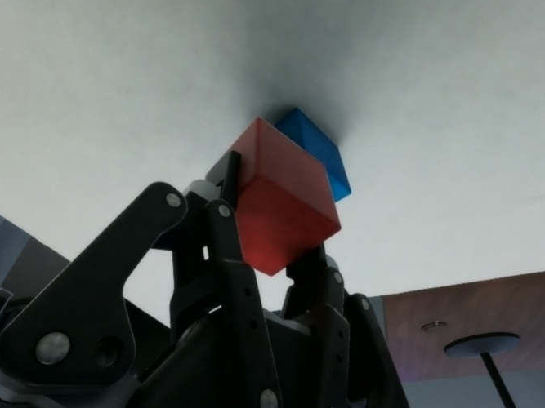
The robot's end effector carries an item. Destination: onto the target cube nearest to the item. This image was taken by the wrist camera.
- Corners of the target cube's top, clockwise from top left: (244, 194), (304, 150), (353, 193), (294, 227)
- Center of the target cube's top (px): (299, 194)
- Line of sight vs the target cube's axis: 46.8°
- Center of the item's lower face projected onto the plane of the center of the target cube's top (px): (264, 165)

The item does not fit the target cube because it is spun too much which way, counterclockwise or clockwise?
counterclockwise

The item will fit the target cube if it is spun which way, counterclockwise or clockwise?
clockwise

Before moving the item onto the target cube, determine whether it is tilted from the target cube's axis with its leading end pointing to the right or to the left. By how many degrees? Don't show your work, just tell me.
Right, 0.1°
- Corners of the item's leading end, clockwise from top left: (258, 114), (325, 164), (269, 212), (204, 174)

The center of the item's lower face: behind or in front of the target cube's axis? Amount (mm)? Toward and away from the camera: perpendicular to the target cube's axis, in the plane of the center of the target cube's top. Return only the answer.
In front, 27.1 mm

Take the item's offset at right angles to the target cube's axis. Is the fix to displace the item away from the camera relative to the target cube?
Yes
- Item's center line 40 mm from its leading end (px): (265, 220)

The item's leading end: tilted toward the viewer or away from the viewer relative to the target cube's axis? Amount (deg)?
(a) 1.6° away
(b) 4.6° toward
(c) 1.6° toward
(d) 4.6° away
d

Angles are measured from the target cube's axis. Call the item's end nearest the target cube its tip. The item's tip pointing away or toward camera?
away
